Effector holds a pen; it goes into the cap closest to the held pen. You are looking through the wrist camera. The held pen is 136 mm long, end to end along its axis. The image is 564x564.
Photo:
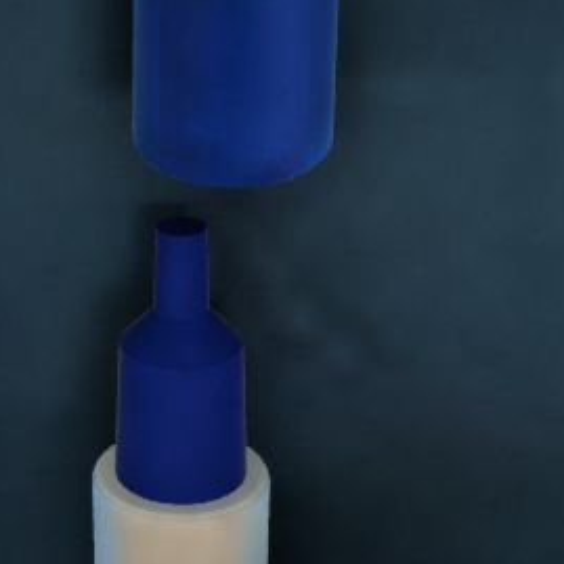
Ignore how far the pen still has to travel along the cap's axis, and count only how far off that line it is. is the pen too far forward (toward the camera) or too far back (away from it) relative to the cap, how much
too far back, 4 mm

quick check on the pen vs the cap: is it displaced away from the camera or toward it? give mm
away from the camera, 4 mm

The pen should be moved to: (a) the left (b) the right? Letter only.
b

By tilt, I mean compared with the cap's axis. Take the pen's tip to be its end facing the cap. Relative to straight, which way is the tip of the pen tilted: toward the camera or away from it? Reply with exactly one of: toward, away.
away

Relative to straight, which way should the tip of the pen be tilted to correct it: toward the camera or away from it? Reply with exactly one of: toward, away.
toward

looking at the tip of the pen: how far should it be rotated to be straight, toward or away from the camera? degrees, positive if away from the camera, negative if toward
-11.4°
